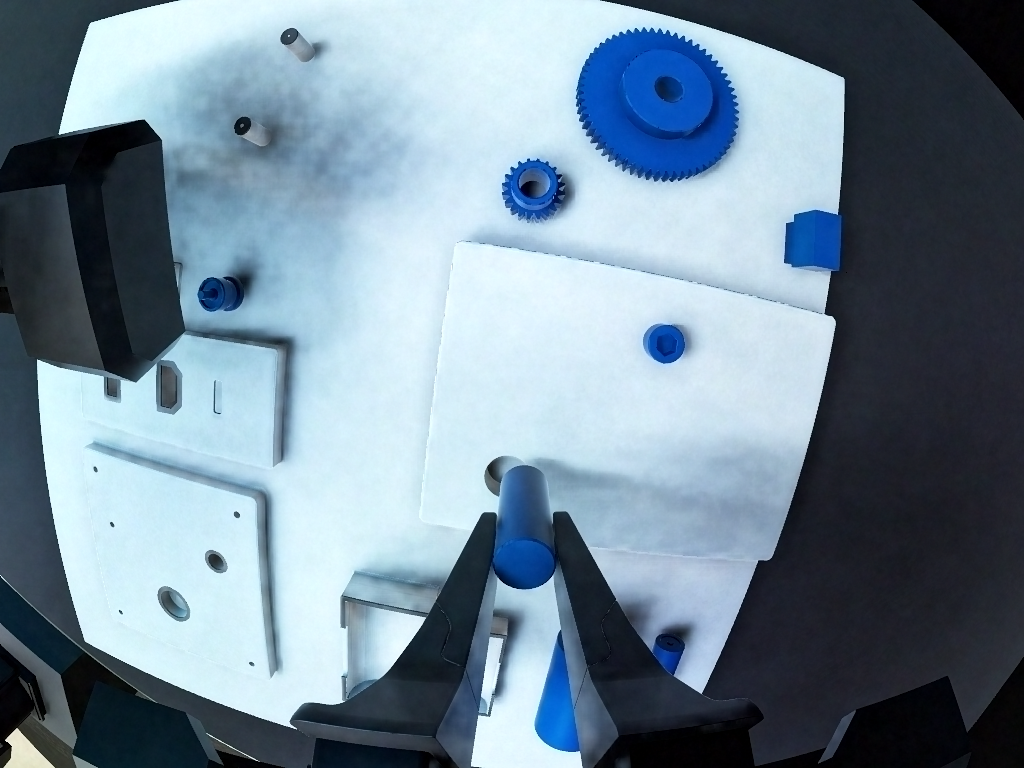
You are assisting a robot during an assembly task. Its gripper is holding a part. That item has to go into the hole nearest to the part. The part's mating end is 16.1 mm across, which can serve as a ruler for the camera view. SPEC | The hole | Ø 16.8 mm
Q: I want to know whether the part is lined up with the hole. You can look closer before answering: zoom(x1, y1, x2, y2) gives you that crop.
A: zoom(420, 420, 590, 590)
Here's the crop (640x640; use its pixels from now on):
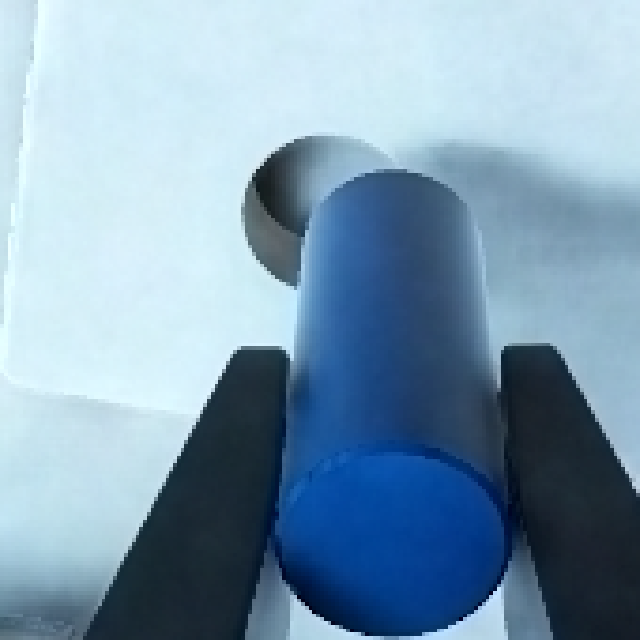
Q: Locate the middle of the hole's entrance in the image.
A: [329, 216]
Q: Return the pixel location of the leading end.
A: [392, 249]
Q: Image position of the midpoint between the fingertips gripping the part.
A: [378, 383]
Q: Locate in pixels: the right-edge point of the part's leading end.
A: [481, 250]
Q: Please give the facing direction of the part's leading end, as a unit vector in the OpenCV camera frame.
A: [0.02, -0.22, 0.98]
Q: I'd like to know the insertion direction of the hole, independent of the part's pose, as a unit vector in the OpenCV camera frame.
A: [0.01, -0.18, 0.98]
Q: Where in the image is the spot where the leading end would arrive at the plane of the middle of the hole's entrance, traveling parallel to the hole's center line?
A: [391, 196]
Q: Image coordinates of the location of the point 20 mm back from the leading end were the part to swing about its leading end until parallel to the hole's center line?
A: [394, 342]
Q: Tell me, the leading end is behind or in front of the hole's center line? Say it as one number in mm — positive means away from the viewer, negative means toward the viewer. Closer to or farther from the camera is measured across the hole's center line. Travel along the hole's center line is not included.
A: -2.1
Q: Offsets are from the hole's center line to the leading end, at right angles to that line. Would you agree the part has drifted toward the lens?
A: Yes
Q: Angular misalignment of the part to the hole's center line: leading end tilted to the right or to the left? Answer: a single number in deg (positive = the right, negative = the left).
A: 0.2
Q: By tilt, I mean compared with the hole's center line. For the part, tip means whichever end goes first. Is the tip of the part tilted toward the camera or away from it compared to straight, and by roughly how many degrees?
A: Toward the camera, 2.1°
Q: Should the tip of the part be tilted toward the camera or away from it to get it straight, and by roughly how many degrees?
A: Away from the camera, 2.1°
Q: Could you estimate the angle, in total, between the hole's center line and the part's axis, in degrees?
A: 2.1 degrees
